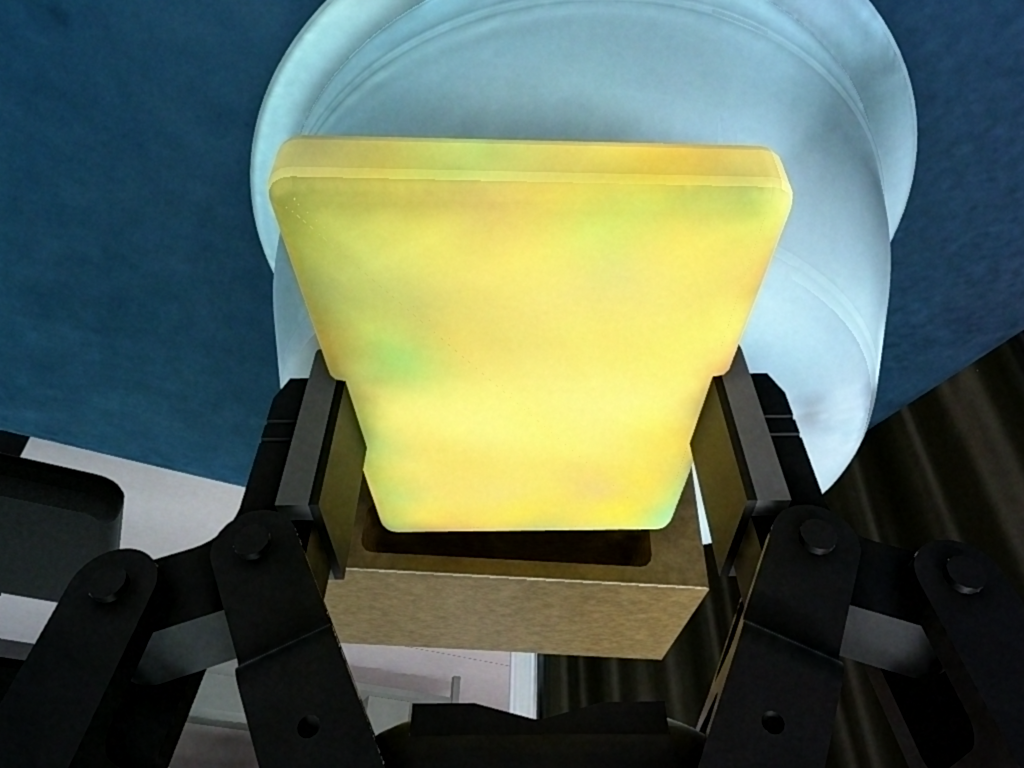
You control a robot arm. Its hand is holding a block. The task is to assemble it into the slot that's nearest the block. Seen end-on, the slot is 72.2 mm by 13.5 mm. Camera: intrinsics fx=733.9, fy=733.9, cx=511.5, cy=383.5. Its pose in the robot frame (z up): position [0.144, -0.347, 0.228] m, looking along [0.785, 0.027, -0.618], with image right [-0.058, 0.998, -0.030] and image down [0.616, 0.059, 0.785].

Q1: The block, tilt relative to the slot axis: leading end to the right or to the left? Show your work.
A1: Leading end at (525, 512)
50 mm back along its center line: (528, 395)
If it were straight, that would be at (543, 390)
The difference has a component of 14.3 px to the left
At about 5.13 px/mm, that's 14.3 / 5.13 = 2.8 mm
Its back end leans asin(2.8 / 50) = 3° that way, so its leading end points to the right
=> Right
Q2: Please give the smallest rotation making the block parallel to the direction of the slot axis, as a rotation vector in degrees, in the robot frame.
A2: [0, -2, -3]
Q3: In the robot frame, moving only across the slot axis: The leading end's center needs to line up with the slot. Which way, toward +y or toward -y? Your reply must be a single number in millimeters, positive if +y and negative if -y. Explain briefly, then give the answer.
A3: Move to the right ≈ -3.5 mm, along [0.00, 1.00, 0.09]
Move away from the viewer ≈ -4.1 mm, along [0.00, 0.09, -1.00]
y: -3.5 × 1.0 + -4.1 × 0.09 = -3.9 mm
=> -3.9
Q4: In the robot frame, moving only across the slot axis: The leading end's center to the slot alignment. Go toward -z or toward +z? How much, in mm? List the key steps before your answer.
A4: Move to the right ≈ -3.5 mm, along [0.00, 1.00, 0.09]
Move away from the viewer ≈ -4.1 mm, along [0.00, 0.09, -1.00]
z: -3.5 × 0.09 + -4.1 × -1.0 = 3.8 mm
=> +z, 3.8 mm
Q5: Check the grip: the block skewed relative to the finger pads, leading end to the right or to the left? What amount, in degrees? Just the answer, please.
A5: Left, 1°
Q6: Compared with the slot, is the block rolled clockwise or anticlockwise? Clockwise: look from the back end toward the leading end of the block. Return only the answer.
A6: Anticlockwise
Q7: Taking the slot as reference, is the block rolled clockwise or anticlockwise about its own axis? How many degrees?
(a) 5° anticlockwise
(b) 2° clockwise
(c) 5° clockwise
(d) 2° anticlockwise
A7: d
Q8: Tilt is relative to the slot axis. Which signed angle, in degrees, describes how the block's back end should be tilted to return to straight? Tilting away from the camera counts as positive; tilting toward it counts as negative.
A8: +2°
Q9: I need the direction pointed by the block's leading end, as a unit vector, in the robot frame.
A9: [1.00, 0.06, -0.03]
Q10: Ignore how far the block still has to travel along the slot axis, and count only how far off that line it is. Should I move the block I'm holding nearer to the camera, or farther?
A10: I should move it nearer.
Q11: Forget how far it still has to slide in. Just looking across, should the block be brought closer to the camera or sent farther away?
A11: closer
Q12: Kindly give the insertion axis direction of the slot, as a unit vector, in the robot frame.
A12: [1.00, 0.00, 0.00]
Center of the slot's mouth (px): (507, 534)
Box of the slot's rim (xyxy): [359, 502, 653, 567]
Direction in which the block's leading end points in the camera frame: [0.00, 0.60, 0.80]
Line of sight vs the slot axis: 27°
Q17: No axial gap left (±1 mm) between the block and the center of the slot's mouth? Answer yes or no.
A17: No
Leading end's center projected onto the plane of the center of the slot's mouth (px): (523, 521)
